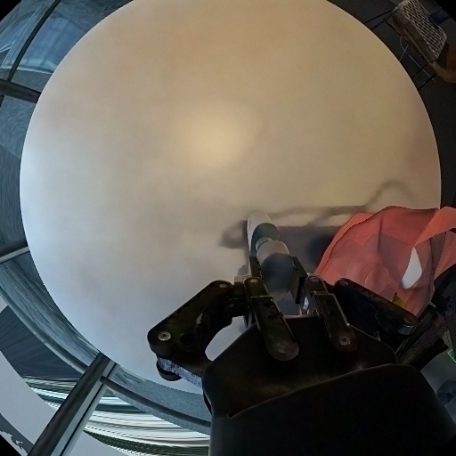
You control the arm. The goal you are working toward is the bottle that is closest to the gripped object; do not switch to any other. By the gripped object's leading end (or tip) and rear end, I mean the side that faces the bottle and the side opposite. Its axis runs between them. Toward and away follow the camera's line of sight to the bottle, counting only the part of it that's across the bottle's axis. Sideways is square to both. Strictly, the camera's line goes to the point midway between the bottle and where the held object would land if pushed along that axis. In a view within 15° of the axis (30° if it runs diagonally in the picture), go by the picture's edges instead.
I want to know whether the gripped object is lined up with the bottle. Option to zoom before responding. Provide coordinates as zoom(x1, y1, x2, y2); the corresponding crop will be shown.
zoom(210, 230, 310, 330)
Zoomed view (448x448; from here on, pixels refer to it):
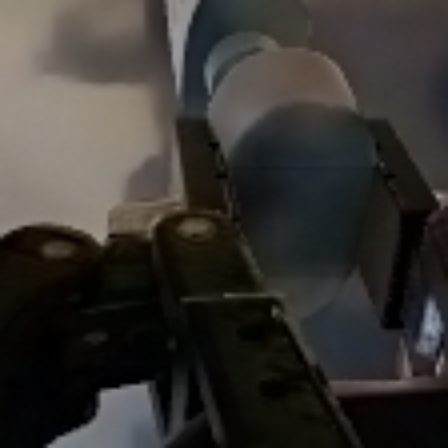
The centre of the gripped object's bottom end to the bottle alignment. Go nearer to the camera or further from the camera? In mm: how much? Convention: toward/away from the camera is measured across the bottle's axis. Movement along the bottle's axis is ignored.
nearer, 5.9 mm
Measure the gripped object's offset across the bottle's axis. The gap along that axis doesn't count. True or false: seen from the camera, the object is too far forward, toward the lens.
False
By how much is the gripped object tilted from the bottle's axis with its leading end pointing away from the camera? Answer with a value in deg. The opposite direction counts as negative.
-9
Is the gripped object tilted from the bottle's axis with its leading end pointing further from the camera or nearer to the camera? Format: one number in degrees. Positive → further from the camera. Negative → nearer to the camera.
-9
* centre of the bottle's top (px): x=254, y=91
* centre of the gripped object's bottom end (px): x=274, y=159
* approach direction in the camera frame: [0.06, -0.22, 0.97]
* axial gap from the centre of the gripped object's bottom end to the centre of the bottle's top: 22.4 mm
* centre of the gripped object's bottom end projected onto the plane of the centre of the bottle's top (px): x=260, y=117
